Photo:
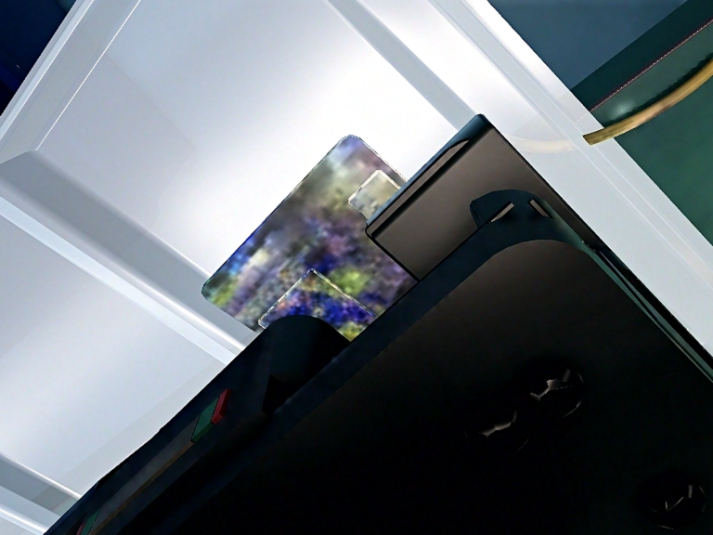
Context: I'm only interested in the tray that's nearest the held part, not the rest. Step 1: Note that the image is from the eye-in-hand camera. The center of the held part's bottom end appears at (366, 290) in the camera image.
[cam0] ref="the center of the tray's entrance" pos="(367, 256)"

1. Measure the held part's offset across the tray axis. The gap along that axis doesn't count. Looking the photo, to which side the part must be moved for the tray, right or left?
Right
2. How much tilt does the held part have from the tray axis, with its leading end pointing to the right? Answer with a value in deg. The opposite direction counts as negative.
0
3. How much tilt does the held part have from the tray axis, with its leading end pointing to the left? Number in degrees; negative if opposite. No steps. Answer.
0
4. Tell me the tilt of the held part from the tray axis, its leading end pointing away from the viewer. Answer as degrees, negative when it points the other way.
-5
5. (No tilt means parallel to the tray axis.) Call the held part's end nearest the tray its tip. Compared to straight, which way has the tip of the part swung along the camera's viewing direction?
Toward the camera
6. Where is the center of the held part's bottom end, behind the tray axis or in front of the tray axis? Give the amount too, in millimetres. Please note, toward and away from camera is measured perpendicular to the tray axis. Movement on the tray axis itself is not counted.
8 mm behind
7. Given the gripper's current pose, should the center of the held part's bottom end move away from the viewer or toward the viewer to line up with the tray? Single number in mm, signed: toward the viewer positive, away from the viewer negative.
8
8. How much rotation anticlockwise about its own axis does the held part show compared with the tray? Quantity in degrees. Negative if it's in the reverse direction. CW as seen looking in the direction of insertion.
-1
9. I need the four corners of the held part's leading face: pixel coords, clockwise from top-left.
(350, 128), (530, 290), (379, 412), (196, 291)
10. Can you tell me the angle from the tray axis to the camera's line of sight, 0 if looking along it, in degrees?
25
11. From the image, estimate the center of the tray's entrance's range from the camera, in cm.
15.9 cm
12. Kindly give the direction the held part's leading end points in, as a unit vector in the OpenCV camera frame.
[-0.06, -0.51, 0.86]
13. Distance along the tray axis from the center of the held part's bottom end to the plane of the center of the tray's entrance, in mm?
4 mm
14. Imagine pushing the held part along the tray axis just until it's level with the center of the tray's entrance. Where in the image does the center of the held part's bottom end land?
(365, 282)
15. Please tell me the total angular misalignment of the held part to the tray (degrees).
5
